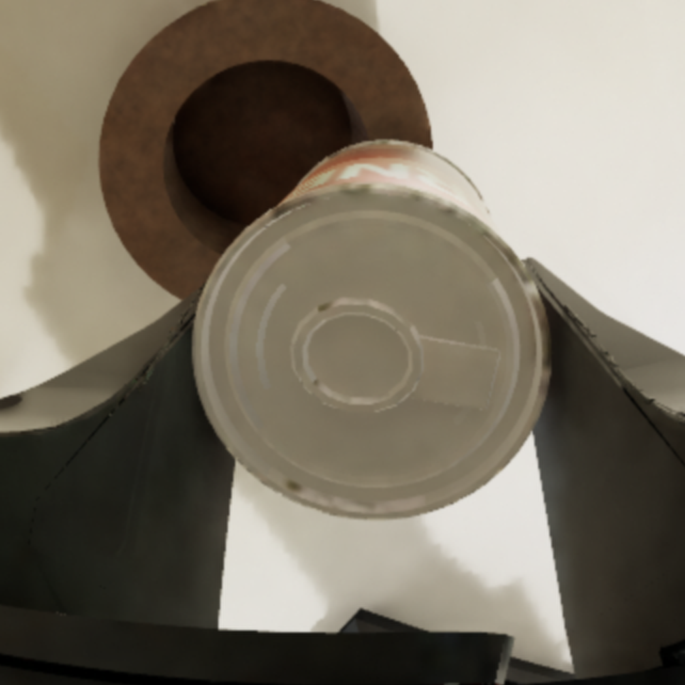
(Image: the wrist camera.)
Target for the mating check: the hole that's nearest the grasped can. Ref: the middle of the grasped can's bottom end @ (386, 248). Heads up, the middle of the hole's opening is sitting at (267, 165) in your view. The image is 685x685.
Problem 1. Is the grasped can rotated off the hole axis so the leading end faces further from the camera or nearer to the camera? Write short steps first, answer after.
Leading end at (386, 248)
50 mm back along its center line: (379, 306)
If it were straight, that would be at (438, 337)
The difference has a component of 48.1 px nearer to the camera
At about 4.75 px/mm, that's 48.1 / 4.75 = 10.1 mm
Its tail end leans asin(10.1 / 50) = 12° that way, so its leading end points further from the camera
Answer: further
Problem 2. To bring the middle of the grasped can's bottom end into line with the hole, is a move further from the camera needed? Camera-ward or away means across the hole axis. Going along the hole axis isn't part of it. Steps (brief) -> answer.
Leading end at (386, 248), hole at (267, 165)
Gap along the axis ≈ 28.8 mm
Pushed straight in, it lands at (366, 214)
Its miss has a component of 83.7 px further from the camera
Scale that way ≈ 3.48 px/mm
Offset = 83.7 / 3.48 = 24.1 mm
Answer: no
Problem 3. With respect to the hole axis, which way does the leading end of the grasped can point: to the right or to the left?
right
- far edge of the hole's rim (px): (306, 256)
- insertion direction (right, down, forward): [-0.26, -0.30, 0.92]
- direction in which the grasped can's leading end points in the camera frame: [-0.04, -0.17, 0.98]
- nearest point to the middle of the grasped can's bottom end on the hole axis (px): (273, 194)
